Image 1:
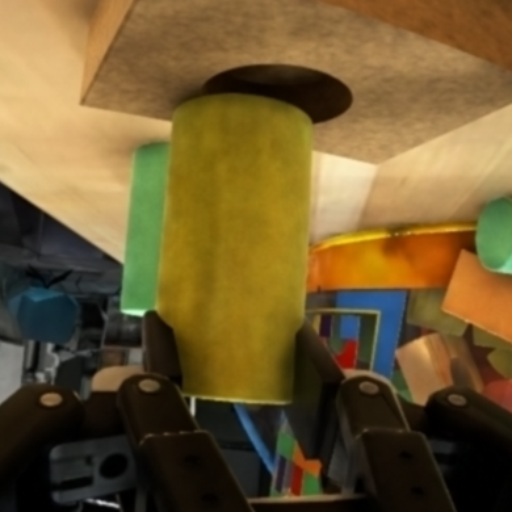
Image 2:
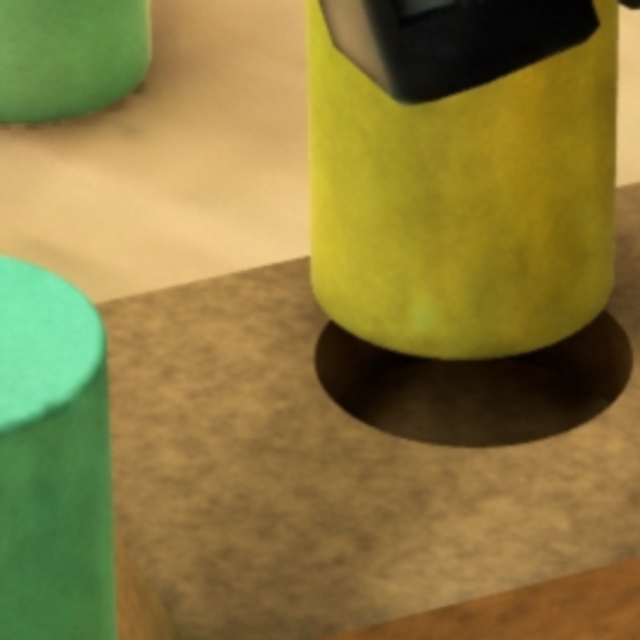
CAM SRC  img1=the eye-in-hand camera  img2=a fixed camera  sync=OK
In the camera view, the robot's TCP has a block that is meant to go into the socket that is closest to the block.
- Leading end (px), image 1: (242, 119)
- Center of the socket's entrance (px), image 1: (276, 98)
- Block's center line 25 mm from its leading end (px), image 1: (237, 208)
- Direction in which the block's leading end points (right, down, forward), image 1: [0.10, -0.99, 0.13]
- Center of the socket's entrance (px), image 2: (473, 357)
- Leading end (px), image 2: (462, 283)
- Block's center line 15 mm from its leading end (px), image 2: (463, 180)
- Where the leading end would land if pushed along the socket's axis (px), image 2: (462, 299)
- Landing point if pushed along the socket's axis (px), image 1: (243, 111)

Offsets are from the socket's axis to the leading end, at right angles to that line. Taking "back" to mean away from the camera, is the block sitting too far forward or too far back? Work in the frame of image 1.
too far back

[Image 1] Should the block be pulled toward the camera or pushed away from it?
pulled

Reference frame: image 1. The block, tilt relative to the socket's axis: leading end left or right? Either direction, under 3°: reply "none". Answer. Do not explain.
none

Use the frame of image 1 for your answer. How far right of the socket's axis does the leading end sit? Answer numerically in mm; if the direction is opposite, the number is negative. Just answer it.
-8.8

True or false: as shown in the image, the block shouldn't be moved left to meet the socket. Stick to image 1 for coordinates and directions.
True

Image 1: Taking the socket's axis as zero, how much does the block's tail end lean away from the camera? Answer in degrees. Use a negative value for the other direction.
1
